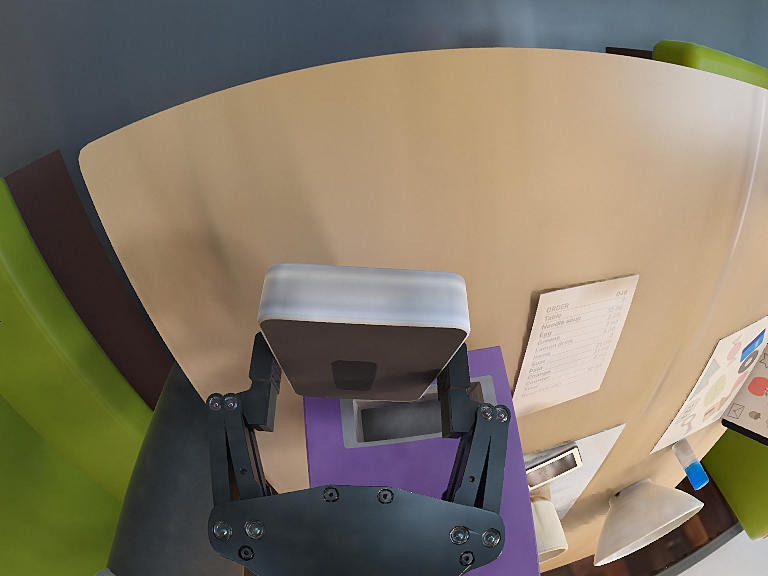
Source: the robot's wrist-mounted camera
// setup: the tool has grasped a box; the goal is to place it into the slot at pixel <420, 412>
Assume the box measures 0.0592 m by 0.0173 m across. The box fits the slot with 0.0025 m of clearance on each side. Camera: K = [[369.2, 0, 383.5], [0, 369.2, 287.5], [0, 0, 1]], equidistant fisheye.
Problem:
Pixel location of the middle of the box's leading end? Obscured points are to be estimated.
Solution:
(357, 382)
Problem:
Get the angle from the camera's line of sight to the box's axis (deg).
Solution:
15 deg
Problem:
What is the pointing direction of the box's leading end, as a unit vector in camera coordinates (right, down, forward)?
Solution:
[-0.09, 0.50, 0.86]
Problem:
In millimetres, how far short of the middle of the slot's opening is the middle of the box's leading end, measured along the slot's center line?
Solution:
Can't tell exactly from nearly end-on: roughly 0 to 19 mm. A look from the side would settle it.
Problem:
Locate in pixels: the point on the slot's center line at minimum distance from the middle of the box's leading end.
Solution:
(420, 410)
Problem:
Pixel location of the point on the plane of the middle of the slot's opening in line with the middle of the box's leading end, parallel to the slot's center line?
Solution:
(359, 385)
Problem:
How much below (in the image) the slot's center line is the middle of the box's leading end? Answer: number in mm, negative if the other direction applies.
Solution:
-14.4
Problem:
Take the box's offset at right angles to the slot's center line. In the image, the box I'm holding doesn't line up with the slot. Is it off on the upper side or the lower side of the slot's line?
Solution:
upper
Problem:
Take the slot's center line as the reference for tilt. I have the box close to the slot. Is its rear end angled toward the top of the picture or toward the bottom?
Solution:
Top
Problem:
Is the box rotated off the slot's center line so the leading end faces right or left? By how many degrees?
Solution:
Left, 8 deg
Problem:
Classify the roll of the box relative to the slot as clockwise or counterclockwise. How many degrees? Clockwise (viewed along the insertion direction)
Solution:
Clockwise, 7 deg
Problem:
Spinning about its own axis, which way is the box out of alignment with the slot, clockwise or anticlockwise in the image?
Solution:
It's out clockwise.
